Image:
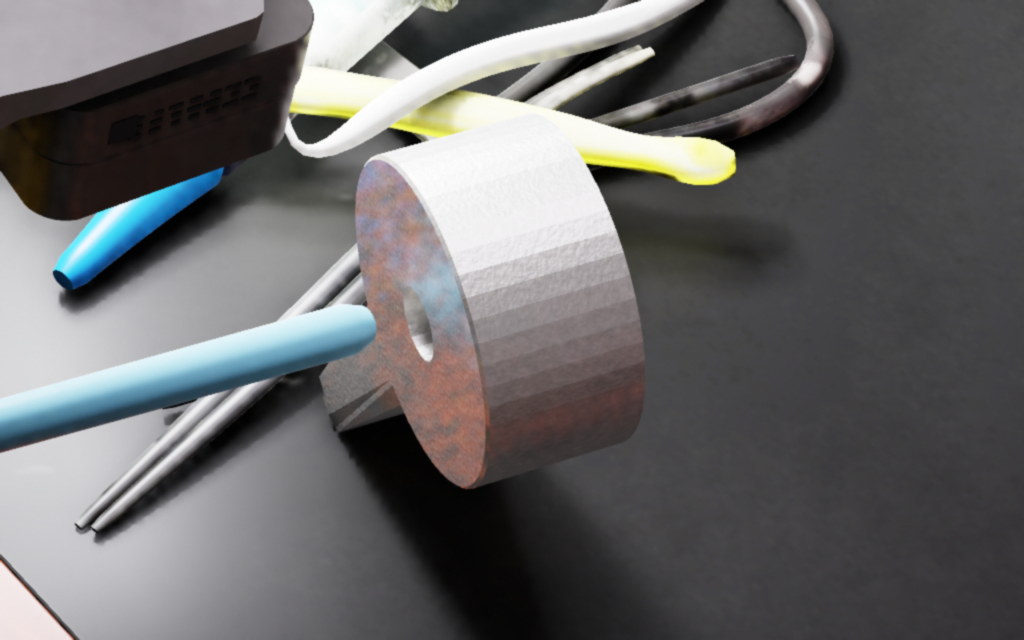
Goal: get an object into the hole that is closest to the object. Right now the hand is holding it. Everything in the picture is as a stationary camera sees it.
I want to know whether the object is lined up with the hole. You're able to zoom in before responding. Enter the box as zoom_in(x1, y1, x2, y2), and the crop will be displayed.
zoom_in(220, 80, 580, 440)
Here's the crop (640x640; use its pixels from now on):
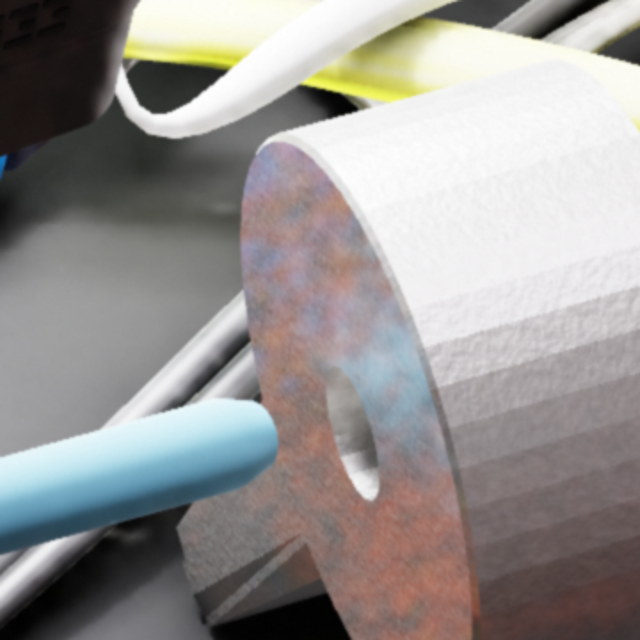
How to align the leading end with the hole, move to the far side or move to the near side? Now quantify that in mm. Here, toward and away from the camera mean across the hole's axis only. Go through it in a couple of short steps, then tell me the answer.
Leading end at (256, 435), hole at (352, 433)
Gap along the axis ≈ 7.3 mm
Pushed straight in, it lands at (325, 415)
Its miss has a component of 20.7 px to the far side
Scale that way ≈ 2.8 px/mm
Offset = 20.7 / 2.8 = 7.4 mm
Answer: 7.4 mm to the near side
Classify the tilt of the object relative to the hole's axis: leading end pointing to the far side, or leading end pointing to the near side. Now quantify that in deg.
21 degrees to the far side
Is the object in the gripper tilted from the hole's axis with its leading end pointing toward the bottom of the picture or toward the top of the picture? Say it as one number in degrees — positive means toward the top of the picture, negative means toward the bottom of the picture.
0
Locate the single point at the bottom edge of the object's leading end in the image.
(267, 474)
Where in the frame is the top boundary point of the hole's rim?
(333, 365)
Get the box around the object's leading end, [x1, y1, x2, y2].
[231, 397, 281, 474]
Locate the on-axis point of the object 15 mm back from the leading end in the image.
(133, 469)
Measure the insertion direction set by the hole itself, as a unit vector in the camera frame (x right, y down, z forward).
[0.92, -0.27, 0.30]
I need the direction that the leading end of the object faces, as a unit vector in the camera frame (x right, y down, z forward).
[0.75, -0.21, 0.62]
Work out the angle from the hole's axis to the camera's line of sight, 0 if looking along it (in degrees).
74
